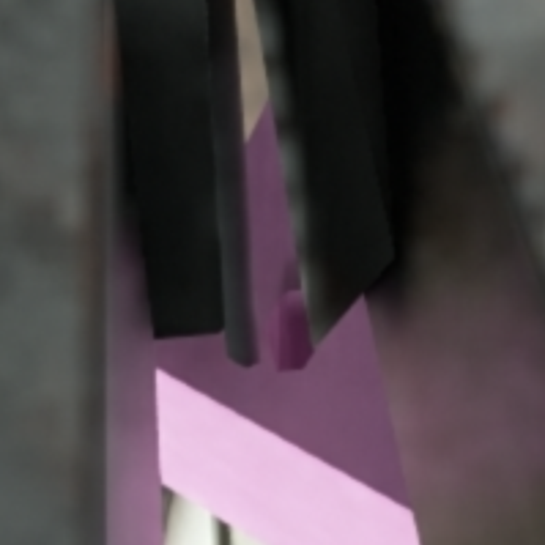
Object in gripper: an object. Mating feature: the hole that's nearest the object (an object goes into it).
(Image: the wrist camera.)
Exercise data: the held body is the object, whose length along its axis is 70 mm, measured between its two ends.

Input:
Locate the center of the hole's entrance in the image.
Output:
(294, 327)
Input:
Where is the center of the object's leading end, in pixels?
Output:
(251, 365)
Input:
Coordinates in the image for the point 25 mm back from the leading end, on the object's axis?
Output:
(215, 33)
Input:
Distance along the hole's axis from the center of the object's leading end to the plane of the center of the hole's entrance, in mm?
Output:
1.0 mm
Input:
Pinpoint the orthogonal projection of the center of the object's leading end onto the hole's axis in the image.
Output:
(294, 321)
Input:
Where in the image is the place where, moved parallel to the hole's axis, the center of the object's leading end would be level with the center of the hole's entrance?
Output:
(251, 372)
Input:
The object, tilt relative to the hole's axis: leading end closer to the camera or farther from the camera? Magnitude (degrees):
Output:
closer, 24.9°
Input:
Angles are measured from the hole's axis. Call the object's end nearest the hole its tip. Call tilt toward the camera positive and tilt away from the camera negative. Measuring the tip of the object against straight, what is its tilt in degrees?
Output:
+24.9°
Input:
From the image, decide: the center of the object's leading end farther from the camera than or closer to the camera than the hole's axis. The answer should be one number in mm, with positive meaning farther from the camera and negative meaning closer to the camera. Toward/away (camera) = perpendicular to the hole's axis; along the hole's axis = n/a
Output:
-2.9
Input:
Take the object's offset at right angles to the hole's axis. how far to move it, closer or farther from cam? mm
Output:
farther, 2.9 mm
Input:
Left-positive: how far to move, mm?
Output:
-3.2 mm
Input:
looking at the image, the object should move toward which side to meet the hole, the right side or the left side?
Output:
the right side
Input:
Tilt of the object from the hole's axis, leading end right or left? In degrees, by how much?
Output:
right, 2.9°
